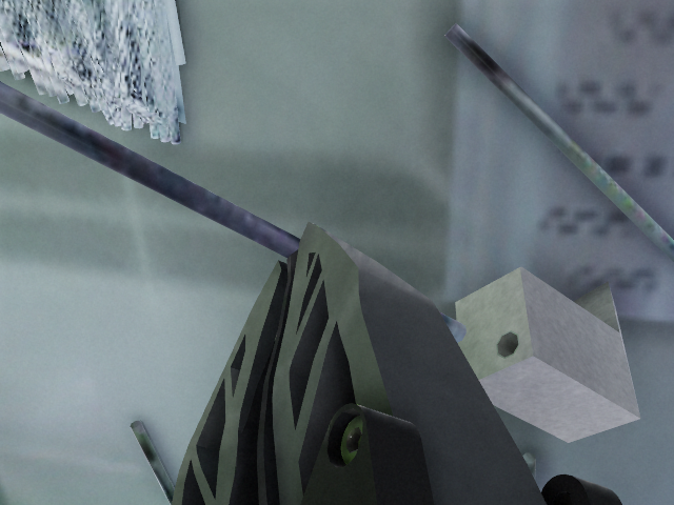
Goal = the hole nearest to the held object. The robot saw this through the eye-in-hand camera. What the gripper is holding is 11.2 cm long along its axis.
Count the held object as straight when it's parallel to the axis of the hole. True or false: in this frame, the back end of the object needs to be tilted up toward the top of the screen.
True
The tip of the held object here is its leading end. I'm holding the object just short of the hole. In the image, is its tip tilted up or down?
Up
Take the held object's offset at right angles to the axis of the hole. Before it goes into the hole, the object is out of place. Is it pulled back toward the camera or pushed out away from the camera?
Pulled back
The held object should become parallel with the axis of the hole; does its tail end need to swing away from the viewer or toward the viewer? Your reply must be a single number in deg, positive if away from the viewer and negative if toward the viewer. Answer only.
-3
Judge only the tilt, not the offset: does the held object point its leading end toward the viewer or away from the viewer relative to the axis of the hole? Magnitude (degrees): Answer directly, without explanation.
Toward, 3 degrees
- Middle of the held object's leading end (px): [458, 333]
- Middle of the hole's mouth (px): [507, 344]
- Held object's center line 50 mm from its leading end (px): [269, 235]
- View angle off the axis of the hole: 46 degrees
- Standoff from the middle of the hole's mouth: 17 mm
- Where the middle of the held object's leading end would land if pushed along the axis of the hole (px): [506, 360]
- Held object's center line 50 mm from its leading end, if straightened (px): [278, 231]
